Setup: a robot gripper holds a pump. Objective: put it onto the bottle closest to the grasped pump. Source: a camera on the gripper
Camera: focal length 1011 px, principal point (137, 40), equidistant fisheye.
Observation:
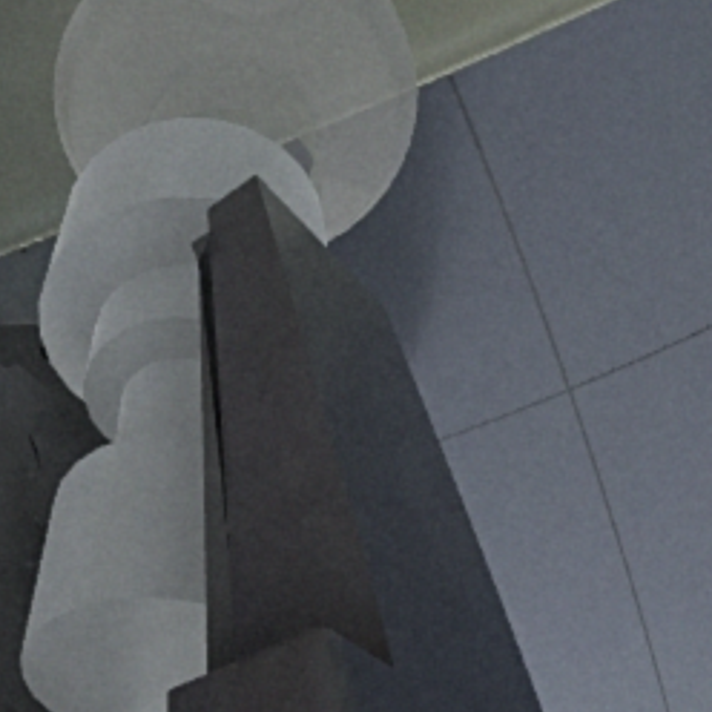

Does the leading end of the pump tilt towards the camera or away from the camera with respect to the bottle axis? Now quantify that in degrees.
4° towards
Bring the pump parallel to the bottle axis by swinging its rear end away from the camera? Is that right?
no
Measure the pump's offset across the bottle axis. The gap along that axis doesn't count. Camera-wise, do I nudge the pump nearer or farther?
nearer
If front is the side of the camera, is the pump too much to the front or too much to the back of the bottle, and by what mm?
Too much to the back, 1.8 mm.
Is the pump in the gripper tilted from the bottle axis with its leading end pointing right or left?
left
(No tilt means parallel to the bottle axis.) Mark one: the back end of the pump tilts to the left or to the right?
right
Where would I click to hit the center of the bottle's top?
(231, 143)
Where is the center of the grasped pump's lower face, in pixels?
(193, 233)
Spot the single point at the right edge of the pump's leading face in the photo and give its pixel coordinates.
(322, 243)
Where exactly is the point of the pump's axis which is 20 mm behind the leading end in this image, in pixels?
(188, 366)
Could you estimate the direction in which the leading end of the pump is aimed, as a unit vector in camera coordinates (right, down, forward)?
[0.07, -0.37, 0.93]
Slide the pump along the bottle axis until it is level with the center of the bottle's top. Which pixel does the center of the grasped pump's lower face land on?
(205, 156)
